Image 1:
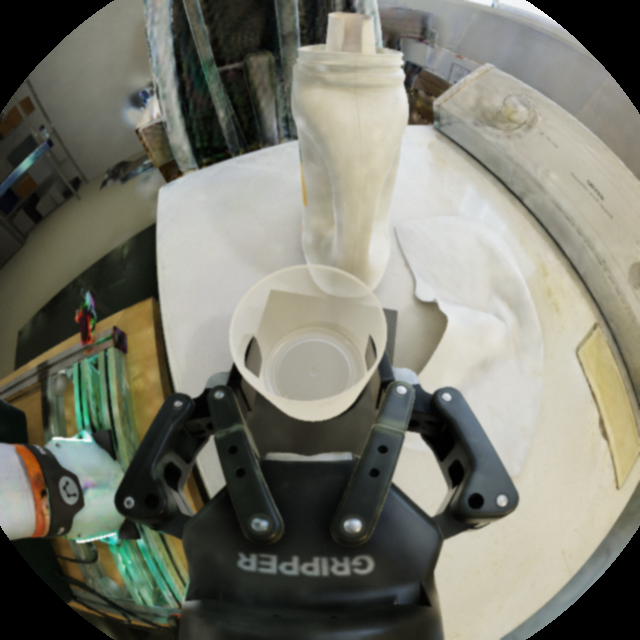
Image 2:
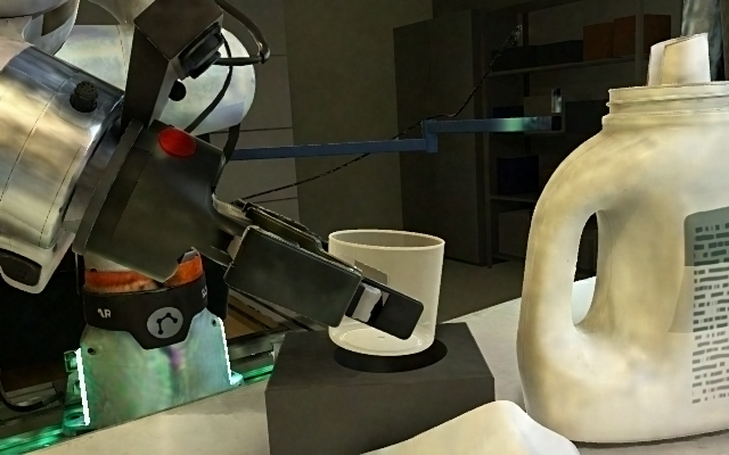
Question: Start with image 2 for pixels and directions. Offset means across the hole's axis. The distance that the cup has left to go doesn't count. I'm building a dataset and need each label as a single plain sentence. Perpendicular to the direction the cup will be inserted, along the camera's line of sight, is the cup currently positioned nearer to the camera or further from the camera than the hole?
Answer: It is positioned further from the camera.
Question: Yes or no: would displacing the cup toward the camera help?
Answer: Yes
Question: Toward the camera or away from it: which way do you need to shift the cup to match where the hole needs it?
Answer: Toward
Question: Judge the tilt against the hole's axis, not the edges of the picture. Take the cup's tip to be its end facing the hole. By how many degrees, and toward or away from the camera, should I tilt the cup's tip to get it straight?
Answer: 1.8 degrees, away from the camera.
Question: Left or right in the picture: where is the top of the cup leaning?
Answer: Right
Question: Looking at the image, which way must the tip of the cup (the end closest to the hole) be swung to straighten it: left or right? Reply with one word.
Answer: right
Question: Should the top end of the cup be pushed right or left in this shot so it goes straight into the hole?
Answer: Left.
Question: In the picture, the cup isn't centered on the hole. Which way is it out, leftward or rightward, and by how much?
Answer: Leftward, 4.7 mm
